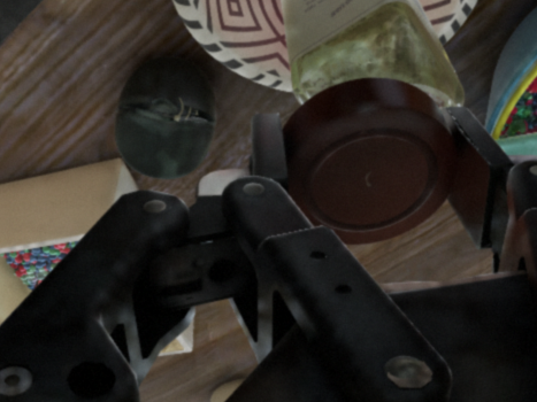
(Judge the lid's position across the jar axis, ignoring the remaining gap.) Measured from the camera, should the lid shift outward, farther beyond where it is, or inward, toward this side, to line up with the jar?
Outward
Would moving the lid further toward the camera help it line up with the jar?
No
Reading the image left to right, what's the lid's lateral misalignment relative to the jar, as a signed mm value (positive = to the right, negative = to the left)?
-9.4 mm
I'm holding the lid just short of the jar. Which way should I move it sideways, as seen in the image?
Right.
